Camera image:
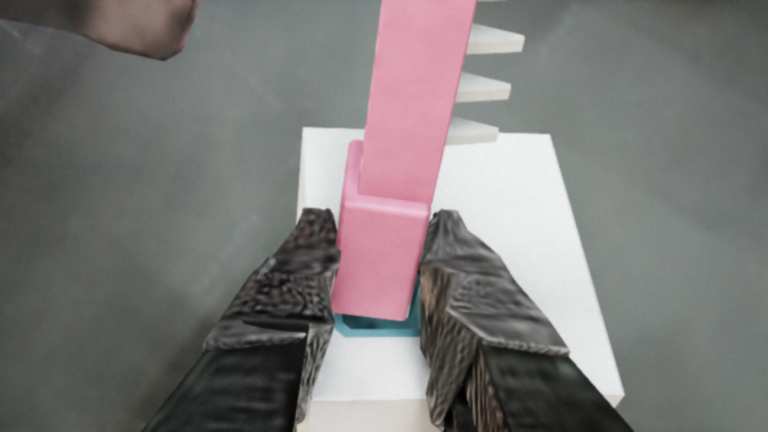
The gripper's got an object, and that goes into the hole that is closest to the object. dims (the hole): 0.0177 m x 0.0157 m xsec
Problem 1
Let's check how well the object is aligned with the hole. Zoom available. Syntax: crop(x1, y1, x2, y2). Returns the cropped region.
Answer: crop(190, 0, 580, 390)
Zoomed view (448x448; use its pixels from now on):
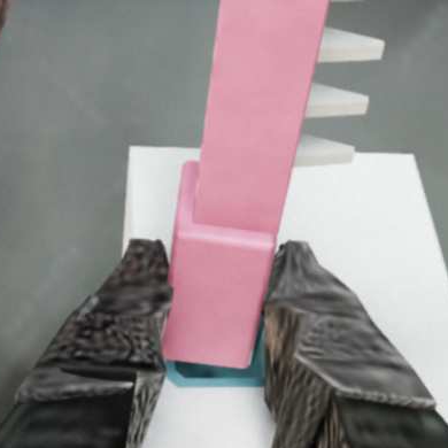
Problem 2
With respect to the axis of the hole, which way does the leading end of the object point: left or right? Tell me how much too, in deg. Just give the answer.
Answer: Right, 1 degree
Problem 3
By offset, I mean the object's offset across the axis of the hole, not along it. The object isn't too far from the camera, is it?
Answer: No, it isn't.
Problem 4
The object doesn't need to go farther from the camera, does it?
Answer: Yes, it does.
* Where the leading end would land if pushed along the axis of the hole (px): [205, 340]
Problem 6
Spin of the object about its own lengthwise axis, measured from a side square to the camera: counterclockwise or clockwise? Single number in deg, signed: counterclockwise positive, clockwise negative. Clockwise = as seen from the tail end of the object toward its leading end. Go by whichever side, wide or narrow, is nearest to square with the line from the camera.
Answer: 3
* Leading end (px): [207, 327]
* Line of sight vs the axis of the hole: 35 degrees
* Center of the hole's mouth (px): [228, 323]
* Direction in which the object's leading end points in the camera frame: [-0.12, 0.70, 0.71]
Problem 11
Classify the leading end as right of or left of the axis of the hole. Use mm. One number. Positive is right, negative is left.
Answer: -2.7
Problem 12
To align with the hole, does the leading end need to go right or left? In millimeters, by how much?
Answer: Right, 2.7 mm
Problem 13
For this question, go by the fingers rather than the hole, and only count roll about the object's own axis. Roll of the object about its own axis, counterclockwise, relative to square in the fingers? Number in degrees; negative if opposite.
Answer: -5
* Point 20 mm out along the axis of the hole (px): [248, 233]
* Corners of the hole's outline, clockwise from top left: [169, 272], [275, 273], [290, 377], [175, 378]
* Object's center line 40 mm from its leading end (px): [247, 87]
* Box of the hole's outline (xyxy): [169, 272, 290, 378]
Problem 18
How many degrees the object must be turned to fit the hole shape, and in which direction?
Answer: 9° counterclockwise
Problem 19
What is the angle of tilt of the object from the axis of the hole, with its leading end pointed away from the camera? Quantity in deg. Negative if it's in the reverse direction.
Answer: -5
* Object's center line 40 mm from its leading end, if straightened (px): [250, 111]
